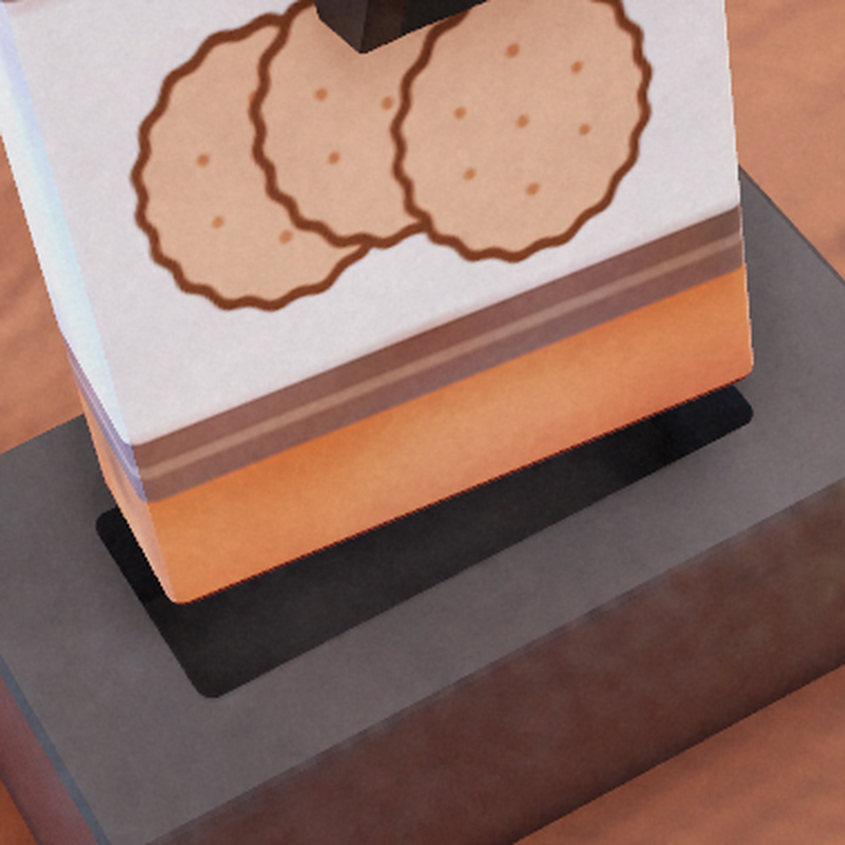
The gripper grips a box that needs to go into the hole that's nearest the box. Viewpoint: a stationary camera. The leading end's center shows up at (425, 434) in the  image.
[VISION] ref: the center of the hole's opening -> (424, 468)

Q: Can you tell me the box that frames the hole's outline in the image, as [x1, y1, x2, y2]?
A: [88, 254, 760, 704]
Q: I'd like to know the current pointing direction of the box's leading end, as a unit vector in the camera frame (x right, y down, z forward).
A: [0.23, 0.74, 0.63]
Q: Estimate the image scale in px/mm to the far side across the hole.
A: 10.8
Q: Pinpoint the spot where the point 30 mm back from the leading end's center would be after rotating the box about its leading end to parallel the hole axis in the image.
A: (431, 191)
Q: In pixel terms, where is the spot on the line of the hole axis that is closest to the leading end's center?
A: (424, 439)
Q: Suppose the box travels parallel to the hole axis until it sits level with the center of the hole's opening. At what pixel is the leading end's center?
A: (424, 463)
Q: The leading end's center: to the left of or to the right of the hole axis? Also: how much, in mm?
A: 0.0 mm
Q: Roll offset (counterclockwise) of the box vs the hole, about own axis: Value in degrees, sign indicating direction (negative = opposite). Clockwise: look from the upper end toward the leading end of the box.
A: -6.7
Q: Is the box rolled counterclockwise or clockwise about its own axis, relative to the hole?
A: clockwise
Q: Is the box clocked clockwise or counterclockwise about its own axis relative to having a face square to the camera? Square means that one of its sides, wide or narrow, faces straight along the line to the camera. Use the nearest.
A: counterclockwise
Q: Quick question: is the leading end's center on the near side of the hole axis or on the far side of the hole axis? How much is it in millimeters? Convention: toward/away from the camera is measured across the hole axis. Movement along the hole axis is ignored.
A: far side, 0.5 mm
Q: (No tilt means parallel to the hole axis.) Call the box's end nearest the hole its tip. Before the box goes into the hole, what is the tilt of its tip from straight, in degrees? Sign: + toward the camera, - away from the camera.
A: +14.2°
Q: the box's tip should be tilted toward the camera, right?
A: no
